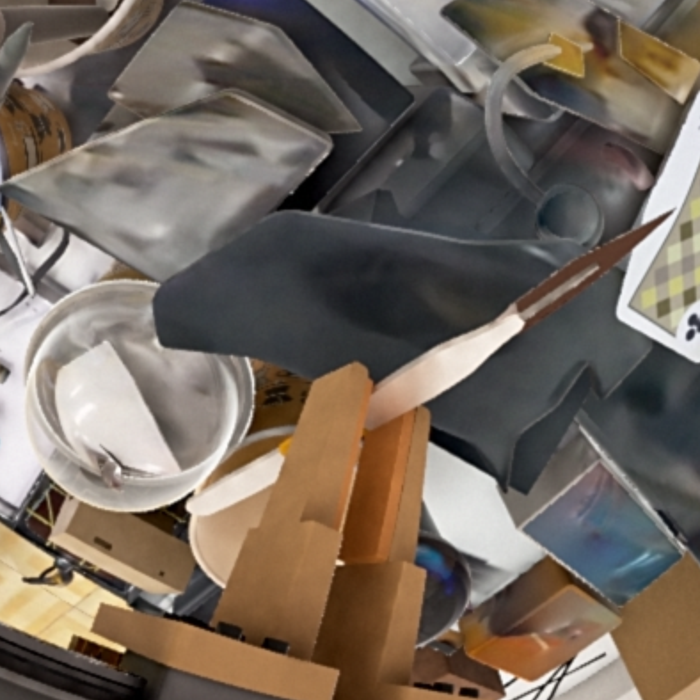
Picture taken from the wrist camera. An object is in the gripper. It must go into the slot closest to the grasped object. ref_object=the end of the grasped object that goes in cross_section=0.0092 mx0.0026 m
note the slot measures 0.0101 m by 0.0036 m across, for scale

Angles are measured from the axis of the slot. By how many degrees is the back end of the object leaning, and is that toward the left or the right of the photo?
6°, toward the right.

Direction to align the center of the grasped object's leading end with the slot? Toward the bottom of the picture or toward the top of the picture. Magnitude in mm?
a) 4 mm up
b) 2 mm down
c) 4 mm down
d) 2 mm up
b

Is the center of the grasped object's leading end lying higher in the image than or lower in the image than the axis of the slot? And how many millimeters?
higher, 2 mm

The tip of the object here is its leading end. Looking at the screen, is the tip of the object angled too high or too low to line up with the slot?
Too low

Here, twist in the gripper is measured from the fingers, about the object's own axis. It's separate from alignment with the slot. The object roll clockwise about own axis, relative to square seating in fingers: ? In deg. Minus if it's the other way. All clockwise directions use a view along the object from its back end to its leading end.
2
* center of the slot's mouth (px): (102, 543)
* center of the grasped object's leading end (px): (192, 510)
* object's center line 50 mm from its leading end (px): (289, 456)
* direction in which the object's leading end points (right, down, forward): [-0.59, 0.51, 0.62]

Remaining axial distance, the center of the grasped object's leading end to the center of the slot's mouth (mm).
Unclear when looking along the axis: probably 112 to 143 mm. A side view would settle it.
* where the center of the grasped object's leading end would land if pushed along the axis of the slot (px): (100, 540)
